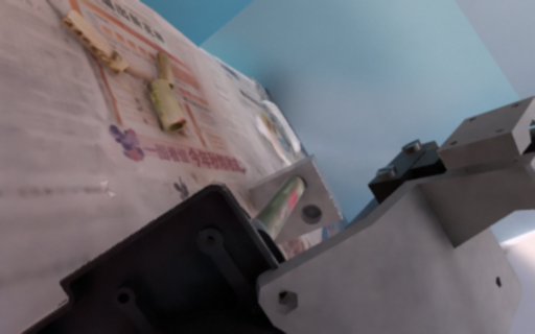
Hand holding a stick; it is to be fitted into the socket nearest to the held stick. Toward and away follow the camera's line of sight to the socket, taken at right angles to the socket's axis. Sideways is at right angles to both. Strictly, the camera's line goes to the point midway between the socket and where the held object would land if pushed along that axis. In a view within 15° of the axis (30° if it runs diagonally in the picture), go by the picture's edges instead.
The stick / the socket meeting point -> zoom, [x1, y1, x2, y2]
[240, 130, 350, 240]
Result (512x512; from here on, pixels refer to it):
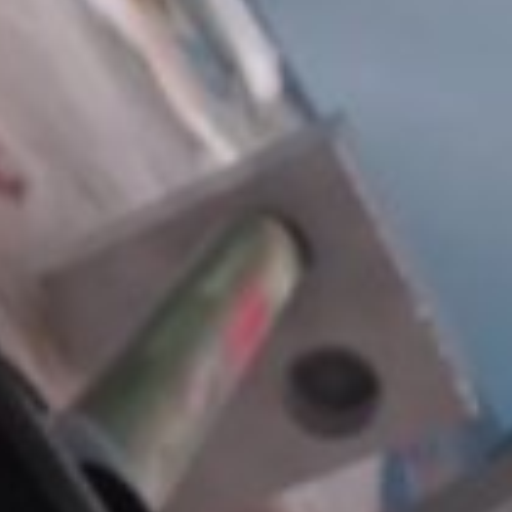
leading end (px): (253, 258)
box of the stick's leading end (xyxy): [206, 212, 300, 303]
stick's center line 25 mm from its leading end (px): (223, 299)
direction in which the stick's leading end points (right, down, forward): [0.33, -0.28, 0.90]
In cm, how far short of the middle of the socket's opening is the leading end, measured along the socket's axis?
Hard to tell at this size: about 0.00 to 2.50 cm. A closer look would help.
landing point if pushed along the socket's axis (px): (261, 240)
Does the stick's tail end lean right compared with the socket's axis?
no
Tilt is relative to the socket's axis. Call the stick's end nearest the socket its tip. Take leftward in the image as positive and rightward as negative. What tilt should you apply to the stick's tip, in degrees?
5°
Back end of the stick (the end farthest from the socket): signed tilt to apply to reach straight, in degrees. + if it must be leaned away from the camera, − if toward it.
-8°
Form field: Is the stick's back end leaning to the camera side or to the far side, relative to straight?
The back end leans 8° to the far side.
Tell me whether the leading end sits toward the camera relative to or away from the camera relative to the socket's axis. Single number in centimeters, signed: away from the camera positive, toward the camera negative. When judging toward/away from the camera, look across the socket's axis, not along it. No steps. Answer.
-0.43
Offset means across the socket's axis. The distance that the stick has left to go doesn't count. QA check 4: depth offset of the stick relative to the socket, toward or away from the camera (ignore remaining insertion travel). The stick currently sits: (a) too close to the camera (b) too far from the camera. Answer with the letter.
a
